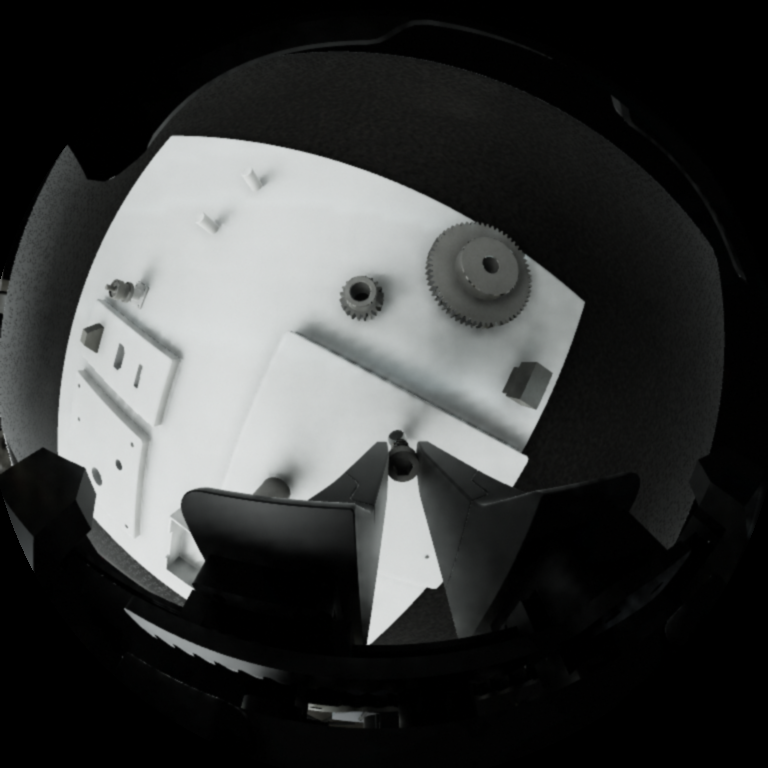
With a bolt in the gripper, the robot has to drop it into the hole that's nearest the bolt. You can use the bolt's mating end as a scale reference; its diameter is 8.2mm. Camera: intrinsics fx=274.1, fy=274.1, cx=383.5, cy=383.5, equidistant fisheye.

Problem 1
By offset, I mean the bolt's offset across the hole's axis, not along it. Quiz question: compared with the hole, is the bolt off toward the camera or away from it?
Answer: Away from it
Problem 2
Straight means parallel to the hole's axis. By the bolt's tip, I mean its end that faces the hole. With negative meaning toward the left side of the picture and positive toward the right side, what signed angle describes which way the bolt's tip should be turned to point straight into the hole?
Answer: -2°
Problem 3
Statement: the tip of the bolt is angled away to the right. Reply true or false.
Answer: true
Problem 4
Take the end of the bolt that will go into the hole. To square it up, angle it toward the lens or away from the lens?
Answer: Toward the lens
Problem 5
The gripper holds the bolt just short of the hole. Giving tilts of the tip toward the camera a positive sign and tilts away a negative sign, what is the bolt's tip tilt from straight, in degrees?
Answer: -2°
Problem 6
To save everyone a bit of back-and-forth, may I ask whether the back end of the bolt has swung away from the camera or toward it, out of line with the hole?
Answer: Toward
